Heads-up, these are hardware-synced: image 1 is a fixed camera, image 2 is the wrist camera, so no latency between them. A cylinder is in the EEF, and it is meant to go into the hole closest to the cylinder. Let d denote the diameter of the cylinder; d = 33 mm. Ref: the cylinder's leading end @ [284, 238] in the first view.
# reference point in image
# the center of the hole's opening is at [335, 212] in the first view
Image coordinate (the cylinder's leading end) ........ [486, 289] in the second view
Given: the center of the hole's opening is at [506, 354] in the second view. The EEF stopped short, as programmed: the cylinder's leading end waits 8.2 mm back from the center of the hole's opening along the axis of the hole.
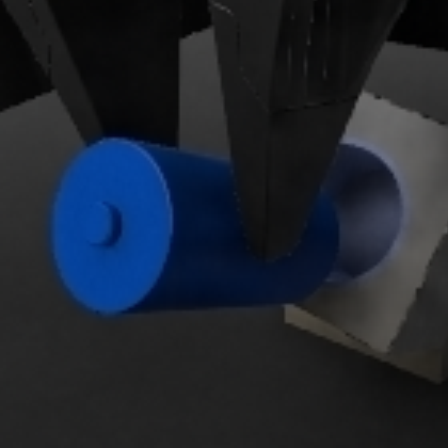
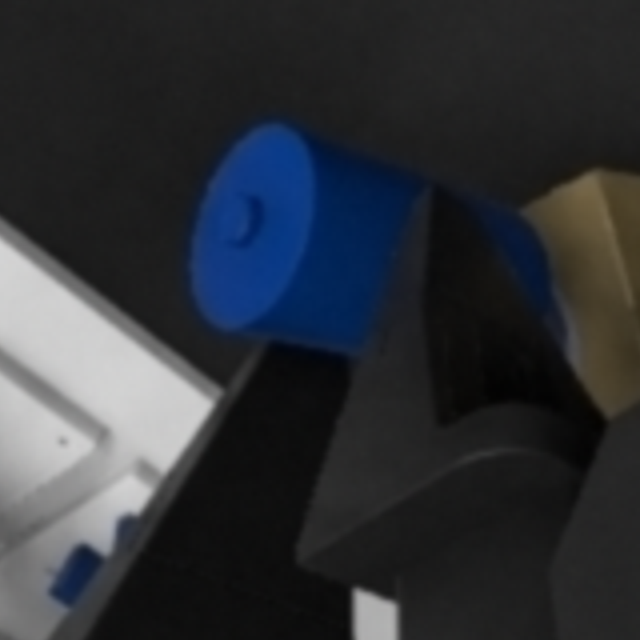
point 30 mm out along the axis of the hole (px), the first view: [285, 196]
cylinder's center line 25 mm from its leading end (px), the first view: [220, 233]
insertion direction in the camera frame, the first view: [0.42, 0.07, 0.90]
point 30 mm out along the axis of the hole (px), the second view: [389, 355]
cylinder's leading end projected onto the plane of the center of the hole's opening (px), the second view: [516, 290]
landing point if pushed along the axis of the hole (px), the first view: [297, 241]
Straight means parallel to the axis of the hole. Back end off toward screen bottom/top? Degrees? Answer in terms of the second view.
Toward screen top, 8°
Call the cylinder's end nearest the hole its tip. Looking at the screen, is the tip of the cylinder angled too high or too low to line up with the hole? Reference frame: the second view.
Too low
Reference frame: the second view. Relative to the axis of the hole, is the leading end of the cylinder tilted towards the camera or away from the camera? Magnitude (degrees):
5° away
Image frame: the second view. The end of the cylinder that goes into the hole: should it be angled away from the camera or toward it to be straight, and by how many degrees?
Toward the camera, 5°
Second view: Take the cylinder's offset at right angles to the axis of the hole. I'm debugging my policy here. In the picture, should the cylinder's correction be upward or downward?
Downward
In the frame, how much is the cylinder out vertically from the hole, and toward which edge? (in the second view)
12 mm, toward the top edge
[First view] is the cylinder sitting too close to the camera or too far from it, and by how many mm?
too far from the camera, 8 mm
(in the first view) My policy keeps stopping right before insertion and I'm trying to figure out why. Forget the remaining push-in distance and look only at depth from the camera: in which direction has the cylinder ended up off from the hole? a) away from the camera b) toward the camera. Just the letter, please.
a
